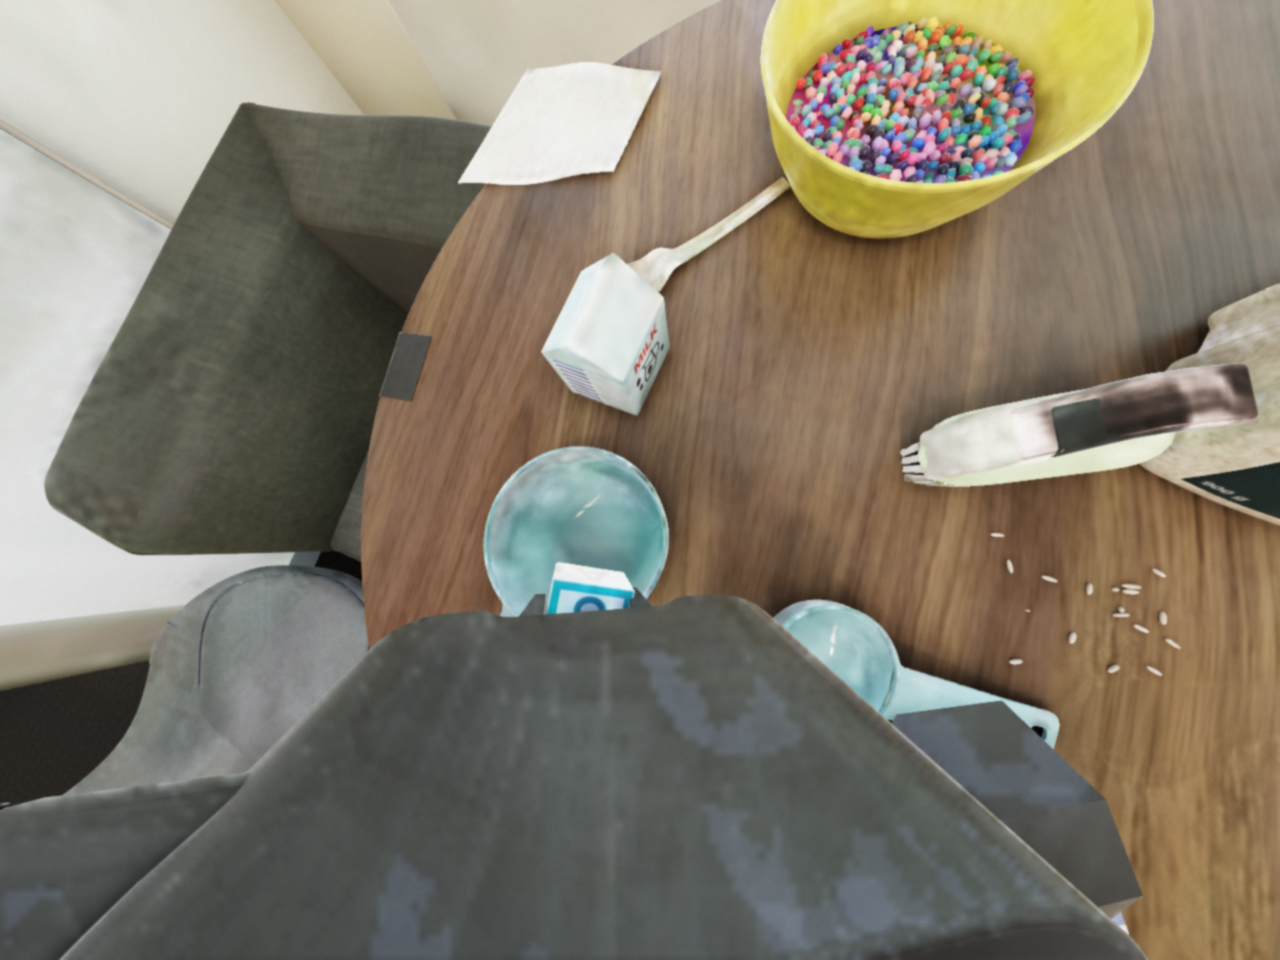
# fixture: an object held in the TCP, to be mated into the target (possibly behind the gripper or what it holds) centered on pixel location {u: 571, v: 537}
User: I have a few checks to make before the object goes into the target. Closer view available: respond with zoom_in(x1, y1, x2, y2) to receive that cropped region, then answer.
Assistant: zoom_in(460, 340, 980, 860)
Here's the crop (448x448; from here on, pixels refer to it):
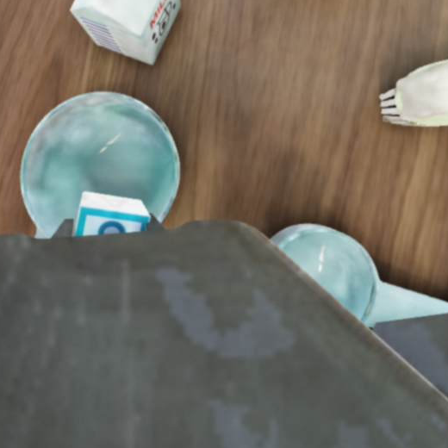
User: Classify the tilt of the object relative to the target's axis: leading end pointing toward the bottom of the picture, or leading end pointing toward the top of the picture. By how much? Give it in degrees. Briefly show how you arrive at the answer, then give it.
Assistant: Leading end at (107, 225)
10 mm back along its center line: (108, 231)
If it were straight, that would be at (101, 228)
The difference has a component of 4.6 px toward the bottom of the picture
At about 2.23 px/mm, that's 4.6 / 2.23 = 2.1 mm
Its back end leans asin(2.1 / 10) = 12° that way, so its leading end points toward the top of the picture
Final answer: 12° up
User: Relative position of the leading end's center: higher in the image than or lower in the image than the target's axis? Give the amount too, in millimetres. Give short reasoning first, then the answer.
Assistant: Leading end at (107, 225), target at (96, 170)
Gap along the axis ≈ 12.3 mm
Pushed straight in, it lands at (114, 222)
Its miss has a component of 54.0 px toward the bottom of the picture
Scale that way ≈ 1.89 px/mm
Offset = 54.0 / 1.89 = 28.6 mm
Final answer: 28.6 mm lower
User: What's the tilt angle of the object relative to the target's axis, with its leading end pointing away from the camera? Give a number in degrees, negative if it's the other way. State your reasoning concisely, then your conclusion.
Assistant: Leading end at (107, 225)
10 mm back along its center line: (108, 231)
If it were straight, that would be at (101, 228)
The difference has a component of 6.0 px nearer to the camera
At about 2.08 px/mm, that's 6.0 / 2.08 = 2.9 mm
Its back end leans asin(2.9 / 10) = 17° that way, so its leading end points further from the camera
Final answer: +17
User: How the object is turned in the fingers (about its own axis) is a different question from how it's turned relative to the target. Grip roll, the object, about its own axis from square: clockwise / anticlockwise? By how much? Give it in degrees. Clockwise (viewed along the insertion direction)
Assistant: 12° clockwise
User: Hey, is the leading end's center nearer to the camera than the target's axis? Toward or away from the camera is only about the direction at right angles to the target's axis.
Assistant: Yes
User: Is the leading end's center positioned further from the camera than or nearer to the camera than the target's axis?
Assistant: Nearer
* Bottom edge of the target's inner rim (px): (105, 253)
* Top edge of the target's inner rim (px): (87, 94)
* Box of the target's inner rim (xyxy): [23, 94, 175, 252]
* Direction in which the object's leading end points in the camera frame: [-0.17, 0.01, 0.99]
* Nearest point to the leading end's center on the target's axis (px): (88, 169)
